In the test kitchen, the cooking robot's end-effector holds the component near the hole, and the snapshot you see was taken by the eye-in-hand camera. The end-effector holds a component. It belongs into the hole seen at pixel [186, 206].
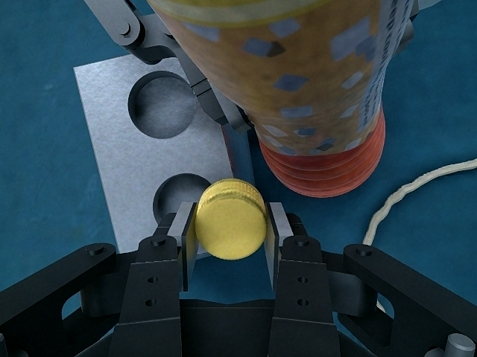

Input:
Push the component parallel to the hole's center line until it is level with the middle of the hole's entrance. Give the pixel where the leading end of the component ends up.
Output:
[231, 207]
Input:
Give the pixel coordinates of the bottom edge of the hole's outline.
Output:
[186, 240]
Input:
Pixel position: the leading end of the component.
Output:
[231, 210]
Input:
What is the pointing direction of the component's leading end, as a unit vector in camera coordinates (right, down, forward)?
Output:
[-0.01, -0.29, 0.96]
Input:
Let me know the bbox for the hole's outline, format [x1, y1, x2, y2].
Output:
[152, 173, 220, 240]
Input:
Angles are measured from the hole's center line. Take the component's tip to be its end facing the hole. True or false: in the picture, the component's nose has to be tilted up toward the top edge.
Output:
False
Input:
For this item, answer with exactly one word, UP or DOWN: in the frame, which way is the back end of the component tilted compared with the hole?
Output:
DOWN
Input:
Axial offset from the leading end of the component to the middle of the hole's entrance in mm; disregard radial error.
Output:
Unclear from nearly end-on: about 8 to 26 mm. A look from the side would settle it.
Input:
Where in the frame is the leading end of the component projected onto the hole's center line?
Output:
[183, 209]
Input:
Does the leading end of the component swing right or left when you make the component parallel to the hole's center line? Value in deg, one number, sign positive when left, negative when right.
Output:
0
